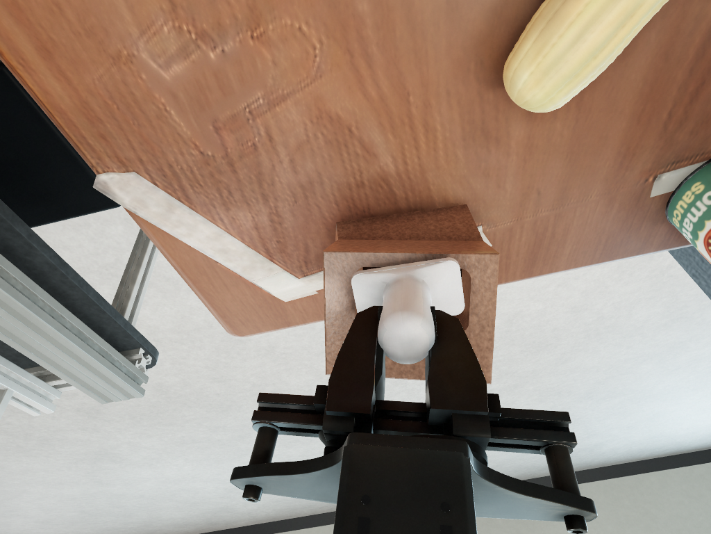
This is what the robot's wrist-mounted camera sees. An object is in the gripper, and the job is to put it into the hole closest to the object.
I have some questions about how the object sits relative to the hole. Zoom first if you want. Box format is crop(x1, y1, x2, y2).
crop(240, 130, 480, 370)
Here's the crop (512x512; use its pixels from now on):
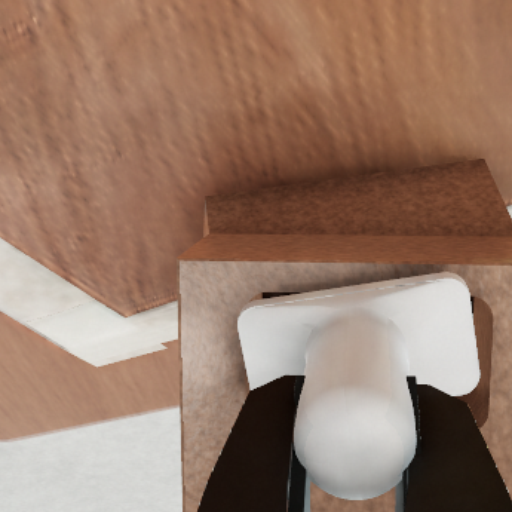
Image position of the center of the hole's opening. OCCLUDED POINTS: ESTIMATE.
(365, 362)
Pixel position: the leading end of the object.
(357, 342)
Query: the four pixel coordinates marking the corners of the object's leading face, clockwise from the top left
(236, 301), (464, 267), (479, 383), (258, 411)
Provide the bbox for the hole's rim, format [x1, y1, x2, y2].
[244, 291, 494, 434]
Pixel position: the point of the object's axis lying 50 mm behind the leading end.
(354, 449)
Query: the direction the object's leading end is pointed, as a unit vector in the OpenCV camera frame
[0.13, -0.28, 0.95]
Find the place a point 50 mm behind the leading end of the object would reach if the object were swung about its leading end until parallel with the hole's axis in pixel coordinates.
(354, 423)
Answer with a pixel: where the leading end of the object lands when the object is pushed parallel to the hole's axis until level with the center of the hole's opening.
(357, 339)
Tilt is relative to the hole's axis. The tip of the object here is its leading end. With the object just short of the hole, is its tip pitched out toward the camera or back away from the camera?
Out toward the camera
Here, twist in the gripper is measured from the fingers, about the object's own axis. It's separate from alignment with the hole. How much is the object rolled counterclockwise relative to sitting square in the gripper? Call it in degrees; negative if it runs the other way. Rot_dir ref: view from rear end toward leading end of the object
10
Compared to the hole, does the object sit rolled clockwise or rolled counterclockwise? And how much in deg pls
counterclockwise, 10°
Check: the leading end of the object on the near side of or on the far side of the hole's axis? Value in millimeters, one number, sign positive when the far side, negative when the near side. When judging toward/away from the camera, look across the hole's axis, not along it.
-5.1
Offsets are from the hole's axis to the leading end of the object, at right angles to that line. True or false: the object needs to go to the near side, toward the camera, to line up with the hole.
False
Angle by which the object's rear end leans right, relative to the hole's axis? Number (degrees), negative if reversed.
0
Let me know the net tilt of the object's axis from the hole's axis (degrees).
5°
